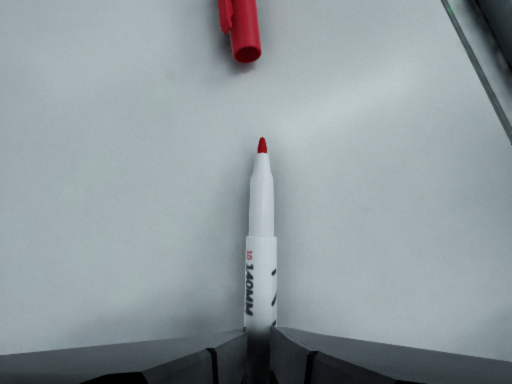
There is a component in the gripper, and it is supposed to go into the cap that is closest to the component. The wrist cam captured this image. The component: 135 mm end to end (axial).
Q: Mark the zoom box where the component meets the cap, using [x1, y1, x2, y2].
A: [100, 0, 330, 230]
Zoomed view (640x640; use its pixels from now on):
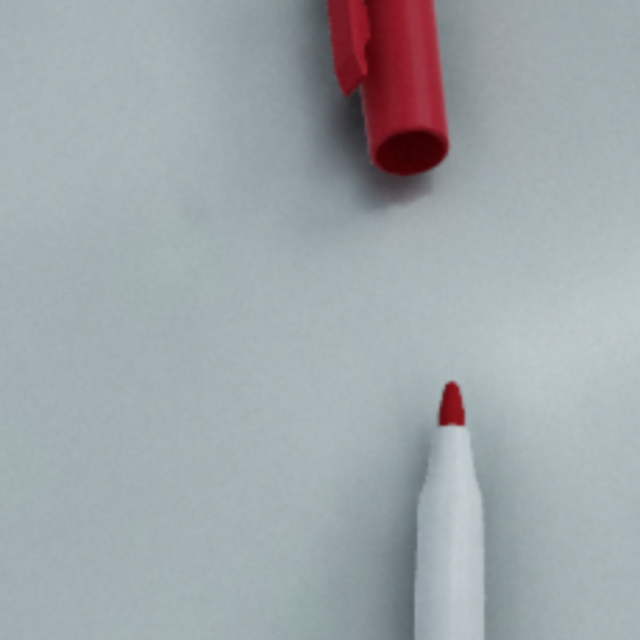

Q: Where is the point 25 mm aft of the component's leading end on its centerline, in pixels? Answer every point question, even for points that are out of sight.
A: [450, 573]

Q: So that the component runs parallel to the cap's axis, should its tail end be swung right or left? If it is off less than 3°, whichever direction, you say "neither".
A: right

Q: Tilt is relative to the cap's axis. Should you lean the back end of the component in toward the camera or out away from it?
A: away

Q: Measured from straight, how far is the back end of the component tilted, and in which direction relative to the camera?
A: 10°, toward the camera

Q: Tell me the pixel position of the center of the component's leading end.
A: [451, 382]

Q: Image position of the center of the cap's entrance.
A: [410, 153]

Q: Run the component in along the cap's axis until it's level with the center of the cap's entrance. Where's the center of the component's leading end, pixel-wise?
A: [420, 138]

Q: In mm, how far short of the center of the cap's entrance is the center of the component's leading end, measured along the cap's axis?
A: 31.9 mm

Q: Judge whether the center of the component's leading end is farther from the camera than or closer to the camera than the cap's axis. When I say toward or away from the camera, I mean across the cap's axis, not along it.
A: closer

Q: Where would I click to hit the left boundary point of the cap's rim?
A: [375, 158]

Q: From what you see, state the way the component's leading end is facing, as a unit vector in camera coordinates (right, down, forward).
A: [0.01, -0.98, 0.18]
